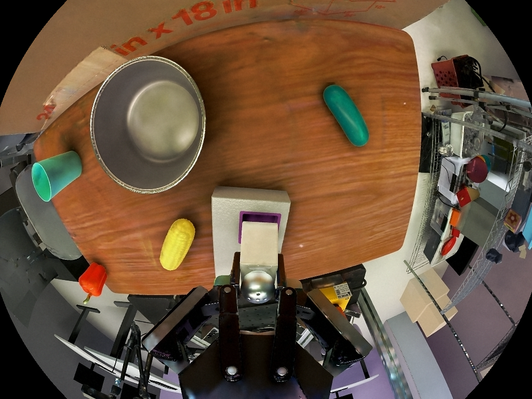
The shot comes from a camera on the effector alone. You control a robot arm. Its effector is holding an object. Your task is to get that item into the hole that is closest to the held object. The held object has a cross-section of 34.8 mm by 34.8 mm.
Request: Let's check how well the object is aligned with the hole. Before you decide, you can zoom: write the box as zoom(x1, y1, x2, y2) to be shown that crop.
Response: zoom(180, 180, 340, 340)
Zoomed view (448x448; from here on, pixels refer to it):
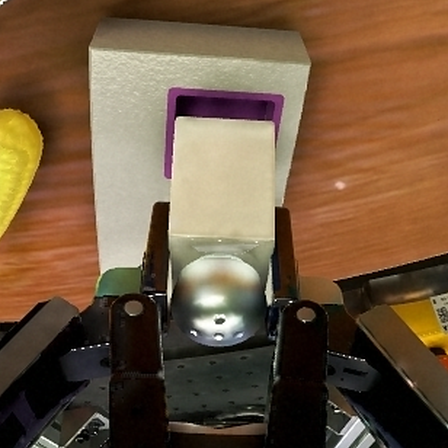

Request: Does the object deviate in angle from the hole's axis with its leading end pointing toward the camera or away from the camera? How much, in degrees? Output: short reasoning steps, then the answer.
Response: If it were straight, the object would be seen about 38° from end-on
It's seen about 36° from end-on
Its back end leans 38 - 36 = 2° toward the camera, so its leading end points away from the camera
So: 2° away

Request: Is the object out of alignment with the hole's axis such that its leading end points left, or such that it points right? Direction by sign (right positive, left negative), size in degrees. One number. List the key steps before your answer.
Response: Leading end at [222, 157]
50 mm back along its center line: [220, 257]
If it were straight, that would be at [229, 260]
The difference has a component of 9.7 px left
At about 3.42 px/mm, that's 9.7 / 3.42 = 2.8 mm
Its back end leans asin(2.8 / 50) = 3° that way, so its leading end points right
So: 3

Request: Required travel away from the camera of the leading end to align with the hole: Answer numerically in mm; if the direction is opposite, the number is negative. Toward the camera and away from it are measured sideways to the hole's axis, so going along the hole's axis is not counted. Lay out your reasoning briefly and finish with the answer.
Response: Leading end at [222, 157], hole at [221, 138]
Gap along the axis ≈ 8.9 mm
Pushed straight in, it lands at [221, 143]
Its miss has a component of 4.7 px away from the camera
Scale that way ≈ 2.14 px/mm
Offset = 4.7 / 2.14 = 2.2 mm
So: -2.2

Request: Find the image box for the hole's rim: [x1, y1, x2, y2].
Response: [171, 94, 275, 177]

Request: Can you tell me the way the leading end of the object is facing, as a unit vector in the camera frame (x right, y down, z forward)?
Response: [-0.01, -0.43, 0.90]

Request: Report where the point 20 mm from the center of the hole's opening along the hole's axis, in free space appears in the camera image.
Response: [223, 172]

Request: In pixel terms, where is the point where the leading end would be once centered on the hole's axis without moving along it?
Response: [222, 153]
